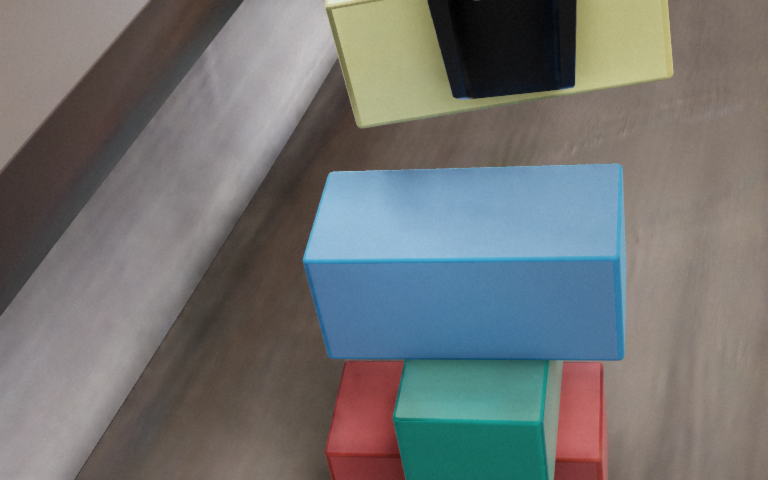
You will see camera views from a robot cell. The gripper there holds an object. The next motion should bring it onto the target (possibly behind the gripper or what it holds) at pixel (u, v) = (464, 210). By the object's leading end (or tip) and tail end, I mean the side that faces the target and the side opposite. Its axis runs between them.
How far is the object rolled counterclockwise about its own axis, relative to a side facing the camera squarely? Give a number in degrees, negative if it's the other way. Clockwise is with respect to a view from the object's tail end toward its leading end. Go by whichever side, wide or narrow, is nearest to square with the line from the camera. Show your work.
Across its leading end, its midline runs from (359, 91) to (663, 40)
Square to the camera, that would run from (359, 93) to (662, 38)
So it's rolled about 2° clockwise
Answer: -2

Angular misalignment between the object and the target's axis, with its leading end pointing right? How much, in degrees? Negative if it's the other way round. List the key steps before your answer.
Leading end at (508, 66)
10 mm back along its center line: (501, 23)
If it were straight, that would be at (503, 23)
The difference has a component of 2.7 px left
At about 5.17 px/mm, that's 2.7 / 5.17 = 0.5 mm
Its tail end leans asin(0.5 / 10) = 3° that way, so its leading end points right
Answer: 3

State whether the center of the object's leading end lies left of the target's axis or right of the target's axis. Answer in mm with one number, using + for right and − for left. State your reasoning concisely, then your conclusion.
Leading end at (508, 66), target at (464, 210)
Gap along the axis ≈ 16.2 mm
Pushed straight on, it lands at (515, 131)
Its miss has a component of 60.2 px right
Scale that way ≈ 4.99 px/mm
Offset = 60.2 / 4.99 = 12.1 mm
Answer: 12.1

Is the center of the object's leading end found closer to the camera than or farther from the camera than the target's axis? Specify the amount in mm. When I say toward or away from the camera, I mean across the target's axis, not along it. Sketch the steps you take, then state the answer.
Leading end at (508, 66), target at (464, 210)
Gap along the axis ≈ 16.2 mm
Pushed straight on, it lands at (515, 131)
Its miss has a component of 71.8 px farther from the camera
Scale that way ≈ 3.02 px/mm
Offset = 71.8 / 3.02 = 23.8 mm
Answer: farther, 23.8 mm

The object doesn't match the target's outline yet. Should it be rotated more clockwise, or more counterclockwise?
It should be rotated more clockwise.

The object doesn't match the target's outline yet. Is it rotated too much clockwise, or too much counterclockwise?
It's rotated too much counterclockwise.
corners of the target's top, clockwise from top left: (327, 169), (624, 161), (622, 259), (298, 262)
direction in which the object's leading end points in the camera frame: [0.20, 0.74, 0.64]
